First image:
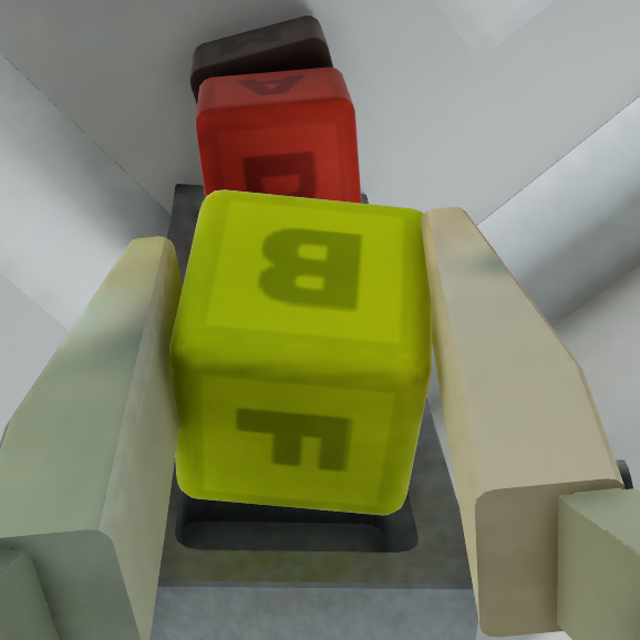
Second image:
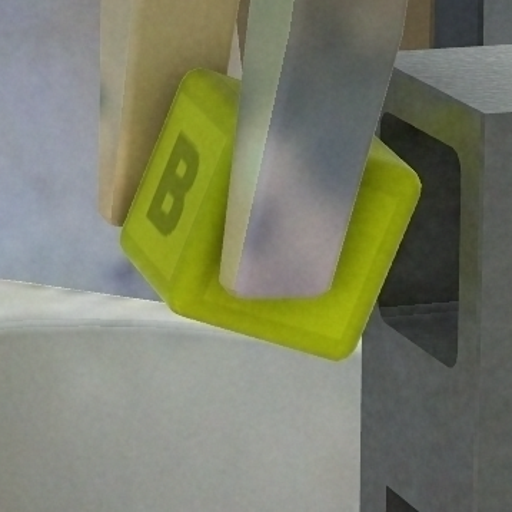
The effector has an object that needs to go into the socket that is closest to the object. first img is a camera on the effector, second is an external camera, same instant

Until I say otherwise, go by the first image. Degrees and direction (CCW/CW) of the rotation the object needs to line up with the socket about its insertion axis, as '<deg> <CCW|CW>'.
6 CCW

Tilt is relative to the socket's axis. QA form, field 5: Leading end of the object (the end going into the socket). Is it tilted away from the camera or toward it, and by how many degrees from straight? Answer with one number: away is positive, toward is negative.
21°

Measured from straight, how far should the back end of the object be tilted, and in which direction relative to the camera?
21°, away from the camera

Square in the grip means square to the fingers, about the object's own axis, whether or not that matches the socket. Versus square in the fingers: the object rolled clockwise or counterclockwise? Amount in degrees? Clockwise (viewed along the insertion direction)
Clockwise, 6°

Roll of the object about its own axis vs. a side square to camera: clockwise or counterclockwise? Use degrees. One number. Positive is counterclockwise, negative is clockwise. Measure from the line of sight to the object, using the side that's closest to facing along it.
-2
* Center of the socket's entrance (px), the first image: (294, 483)
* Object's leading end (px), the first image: (298, 427)
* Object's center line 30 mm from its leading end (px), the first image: (308, 291)
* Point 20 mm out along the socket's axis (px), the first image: (302, 374)
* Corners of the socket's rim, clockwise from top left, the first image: (184, 423), (393, 429), (422, 552), (173, 549)
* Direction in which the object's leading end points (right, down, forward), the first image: [-0.09, 0.67, 0.74]
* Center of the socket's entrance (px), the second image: (417, 237)
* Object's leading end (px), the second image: (358, 241)
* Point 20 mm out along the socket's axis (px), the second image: (305, 246)
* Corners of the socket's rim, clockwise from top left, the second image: (380, 107), (461, 152), (457, 373), (377, 317)
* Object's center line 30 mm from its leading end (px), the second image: (199, 192)
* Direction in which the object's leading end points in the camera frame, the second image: [0.87, 0.27, 0.42]
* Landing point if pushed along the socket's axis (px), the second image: (417, 237)
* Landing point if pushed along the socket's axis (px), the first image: (294, 483)

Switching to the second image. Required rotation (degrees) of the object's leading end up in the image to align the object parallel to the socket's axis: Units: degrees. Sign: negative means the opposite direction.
20

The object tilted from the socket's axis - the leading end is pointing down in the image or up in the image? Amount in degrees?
Down, 20°
